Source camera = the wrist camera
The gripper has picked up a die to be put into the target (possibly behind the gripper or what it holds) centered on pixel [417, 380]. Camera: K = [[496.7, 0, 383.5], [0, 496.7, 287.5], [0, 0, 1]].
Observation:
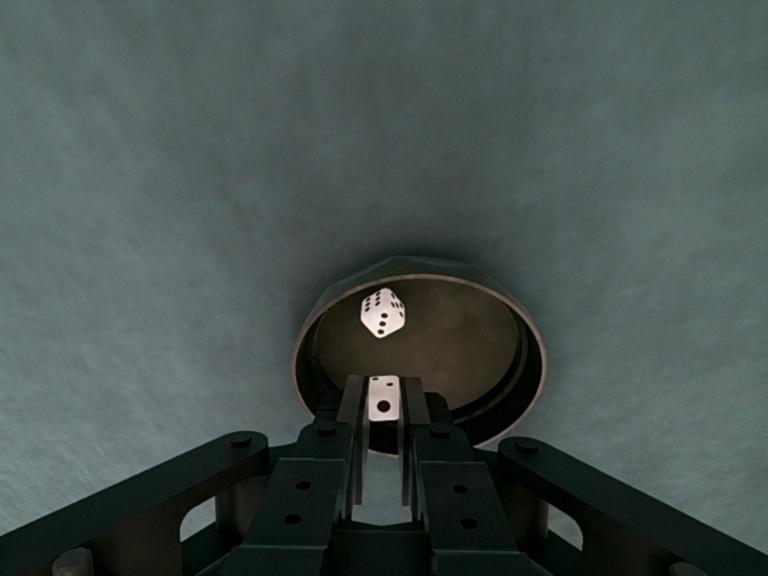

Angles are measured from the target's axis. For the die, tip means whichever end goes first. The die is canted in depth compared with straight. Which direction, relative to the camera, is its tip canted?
Away from the camera
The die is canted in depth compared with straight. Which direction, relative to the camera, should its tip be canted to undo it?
Toward the camera
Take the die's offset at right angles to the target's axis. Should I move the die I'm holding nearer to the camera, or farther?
I should move it nearer.
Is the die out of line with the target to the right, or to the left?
left
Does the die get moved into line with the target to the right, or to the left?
right
